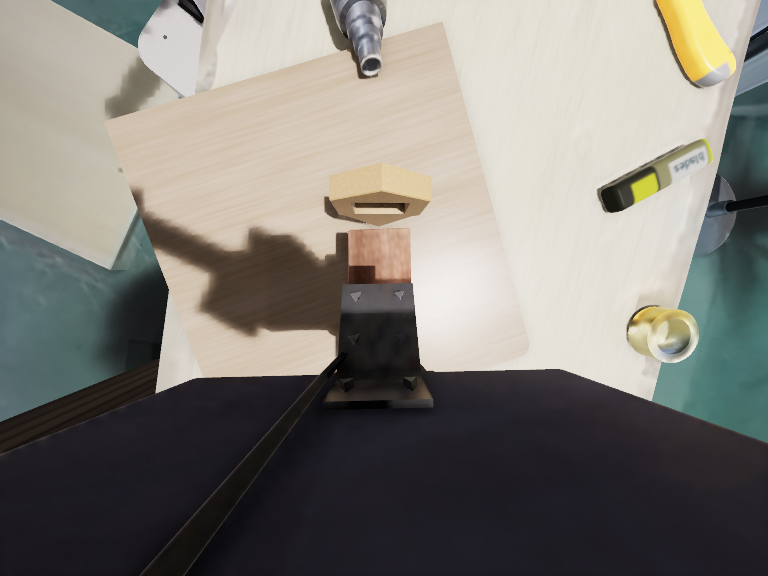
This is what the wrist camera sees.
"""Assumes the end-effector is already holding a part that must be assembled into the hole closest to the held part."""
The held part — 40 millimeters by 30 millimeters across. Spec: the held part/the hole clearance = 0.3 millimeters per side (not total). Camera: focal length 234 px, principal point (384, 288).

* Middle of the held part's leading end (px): (381, 234)
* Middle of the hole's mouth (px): (380, 208)
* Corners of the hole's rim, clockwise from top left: (350, 202), (410, 203), (404, 214), (354, 213)
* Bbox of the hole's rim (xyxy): [350, 202, 410, 214]
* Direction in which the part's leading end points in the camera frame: [-0.01, -1.00, 0.04]
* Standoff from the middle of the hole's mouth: 21.1 mm
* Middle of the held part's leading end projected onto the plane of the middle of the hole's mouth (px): (381, 203)
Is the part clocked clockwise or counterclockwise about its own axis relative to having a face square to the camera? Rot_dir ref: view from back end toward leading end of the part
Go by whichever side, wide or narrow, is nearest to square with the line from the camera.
Counterclockwise
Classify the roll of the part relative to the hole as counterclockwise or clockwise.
Counterclockwise
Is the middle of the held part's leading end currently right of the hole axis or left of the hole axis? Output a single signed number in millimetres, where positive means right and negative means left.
0.7
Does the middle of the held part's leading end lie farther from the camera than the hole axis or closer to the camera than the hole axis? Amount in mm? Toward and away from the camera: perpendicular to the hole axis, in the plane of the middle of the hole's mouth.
Unclear from this view: probably between 21.0 mm closer and 9.0 mm closer. A closer look or another angle would help.
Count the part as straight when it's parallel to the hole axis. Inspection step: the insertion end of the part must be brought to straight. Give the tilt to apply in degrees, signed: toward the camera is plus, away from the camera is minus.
6°
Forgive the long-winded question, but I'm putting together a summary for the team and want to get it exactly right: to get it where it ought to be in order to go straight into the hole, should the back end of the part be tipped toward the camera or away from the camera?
Away
